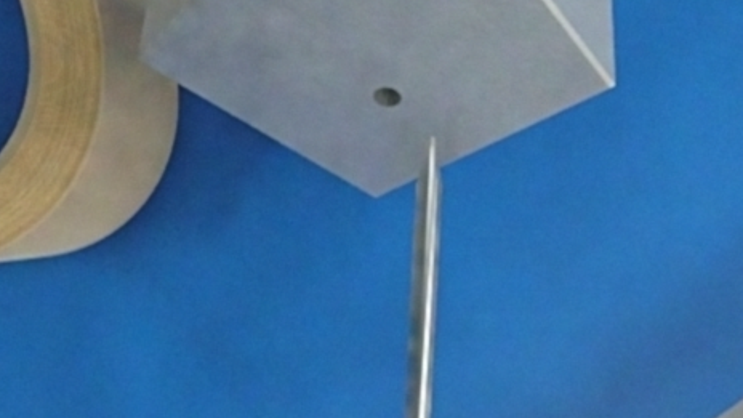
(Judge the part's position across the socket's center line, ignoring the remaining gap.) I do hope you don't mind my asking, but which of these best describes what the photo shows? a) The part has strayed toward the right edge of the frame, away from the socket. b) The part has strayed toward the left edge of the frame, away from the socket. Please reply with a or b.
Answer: a
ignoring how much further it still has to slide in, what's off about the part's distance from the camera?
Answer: it's too close
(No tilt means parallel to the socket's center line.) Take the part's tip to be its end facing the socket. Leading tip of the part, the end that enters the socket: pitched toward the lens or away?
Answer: Toward the lens
